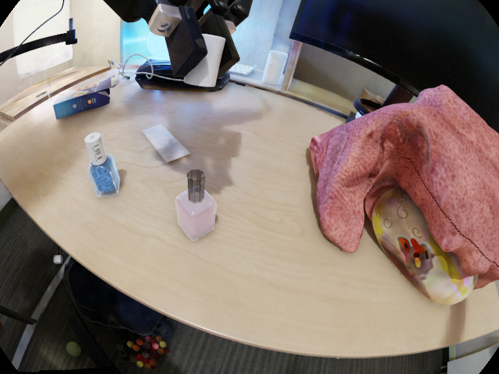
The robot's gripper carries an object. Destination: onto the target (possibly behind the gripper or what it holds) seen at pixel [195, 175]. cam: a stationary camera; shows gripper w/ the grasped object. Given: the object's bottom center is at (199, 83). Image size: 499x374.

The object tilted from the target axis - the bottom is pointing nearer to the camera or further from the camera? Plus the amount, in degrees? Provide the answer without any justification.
Nearer, 8 deg
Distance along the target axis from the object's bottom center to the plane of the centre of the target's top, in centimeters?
6.5 cm
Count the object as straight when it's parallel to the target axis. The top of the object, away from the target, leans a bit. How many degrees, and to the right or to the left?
5° to the right
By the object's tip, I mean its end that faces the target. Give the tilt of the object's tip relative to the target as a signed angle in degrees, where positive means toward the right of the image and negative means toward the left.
-5°
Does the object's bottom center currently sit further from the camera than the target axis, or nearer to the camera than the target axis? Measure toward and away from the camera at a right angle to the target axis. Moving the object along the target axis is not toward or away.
Further
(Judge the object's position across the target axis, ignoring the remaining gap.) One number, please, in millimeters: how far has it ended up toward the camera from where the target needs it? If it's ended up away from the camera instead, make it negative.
-4 mm
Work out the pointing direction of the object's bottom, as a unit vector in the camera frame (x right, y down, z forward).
[-0.25, 0.78, 0.57]
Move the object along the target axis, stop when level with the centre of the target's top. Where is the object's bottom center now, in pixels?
(194, 171)
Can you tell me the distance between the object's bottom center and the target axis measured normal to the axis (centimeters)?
0.4 cm
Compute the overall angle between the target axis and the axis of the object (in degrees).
9 deg
